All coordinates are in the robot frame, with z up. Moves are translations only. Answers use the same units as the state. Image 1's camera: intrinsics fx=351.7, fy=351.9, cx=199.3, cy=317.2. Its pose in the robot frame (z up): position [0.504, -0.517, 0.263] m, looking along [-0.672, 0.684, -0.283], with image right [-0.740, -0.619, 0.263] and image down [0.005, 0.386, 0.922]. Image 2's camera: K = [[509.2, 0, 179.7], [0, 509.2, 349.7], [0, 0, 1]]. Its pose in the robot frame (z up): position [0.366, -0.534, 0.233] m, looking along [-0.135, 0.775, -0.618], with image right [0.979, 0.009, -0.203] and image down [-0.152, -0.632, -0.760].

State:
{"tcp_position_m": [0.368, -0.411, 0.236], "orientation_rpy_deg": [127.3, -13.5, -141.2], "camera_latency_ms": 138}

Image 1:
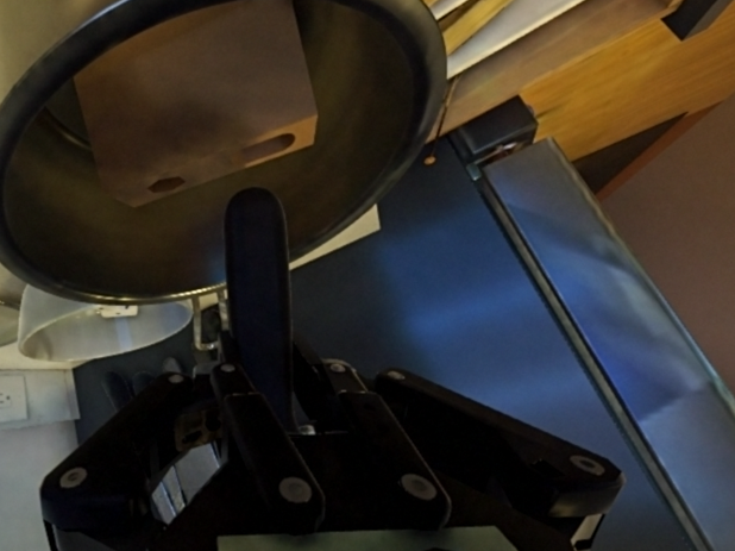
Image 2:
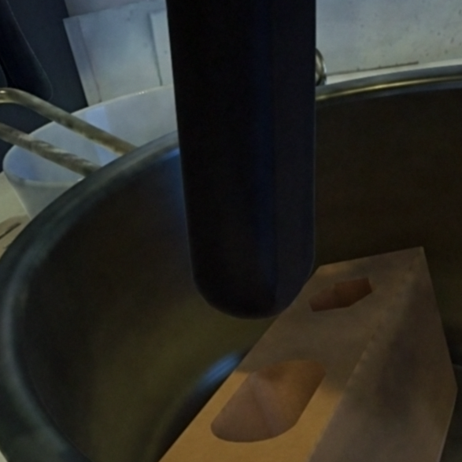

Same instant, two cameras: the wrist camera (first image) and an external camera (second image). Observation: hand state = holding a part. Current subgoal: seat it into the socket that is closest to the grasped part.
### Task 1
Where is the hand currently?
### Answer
[0.368, -0.411, 0.236]
